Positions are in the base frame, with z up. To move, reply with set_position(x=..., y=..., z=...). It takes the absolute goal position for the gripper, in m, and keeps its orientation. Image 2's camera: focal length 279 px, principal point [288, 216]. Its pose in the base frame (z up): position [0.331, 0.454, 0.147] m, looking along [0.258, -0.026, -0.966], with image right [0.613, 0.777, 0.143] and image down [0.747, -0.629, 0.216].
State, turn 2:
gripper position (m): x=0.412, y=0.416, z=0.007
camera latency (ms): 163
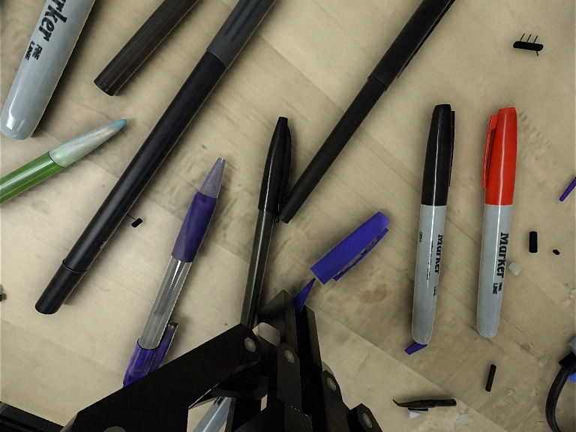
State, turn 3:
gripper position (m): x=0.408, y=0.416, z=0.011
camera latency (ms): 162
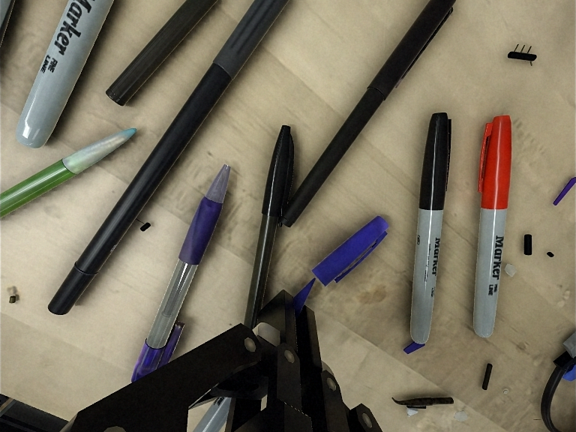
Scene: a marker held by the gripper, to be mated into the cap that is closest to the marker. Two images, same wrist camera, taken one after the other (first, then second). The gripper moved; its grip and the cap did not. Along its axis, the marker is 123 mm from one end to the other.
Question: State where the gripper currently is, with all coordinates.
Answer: x=0.408, y=0.416, z=0.011
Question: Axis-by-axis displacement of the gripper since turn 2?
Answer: x=-0.004, y=0.000, z=0.004
